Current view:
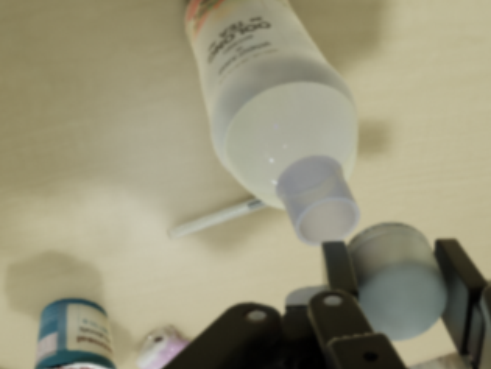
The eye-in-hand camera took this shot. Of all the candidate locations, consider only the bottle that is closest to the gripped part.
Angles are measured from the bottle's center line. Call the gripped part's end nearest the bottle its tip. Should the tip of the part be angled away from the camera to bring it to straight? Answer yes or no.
no
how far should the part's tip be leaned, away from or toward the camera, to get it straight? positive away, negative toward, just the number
-25°
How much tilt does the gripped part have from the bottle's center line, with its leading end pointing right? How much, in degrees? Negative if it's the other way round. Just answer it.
5
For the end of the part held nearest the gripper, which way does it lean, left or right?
left
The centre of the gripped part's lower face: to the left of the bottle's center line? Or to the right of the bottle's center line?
right
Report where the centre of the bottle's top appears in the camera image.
(328, 222)
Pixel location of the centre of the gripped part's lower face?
(386, 263)
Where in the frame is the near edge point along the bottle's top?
(317, 201)
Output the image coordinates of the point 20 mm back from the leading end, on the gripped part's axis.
(397, 295)
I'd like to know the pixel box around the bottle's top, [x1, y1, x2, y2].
[295, 197, 360, 246]
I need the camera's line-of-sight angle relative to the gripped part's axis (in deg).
31°
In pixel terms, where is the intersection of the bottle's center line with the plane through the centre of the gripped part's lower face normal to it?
(352, 277)
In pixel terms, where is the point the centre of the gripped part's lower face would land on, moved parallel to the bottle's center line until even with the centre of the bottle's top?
(359, 210)
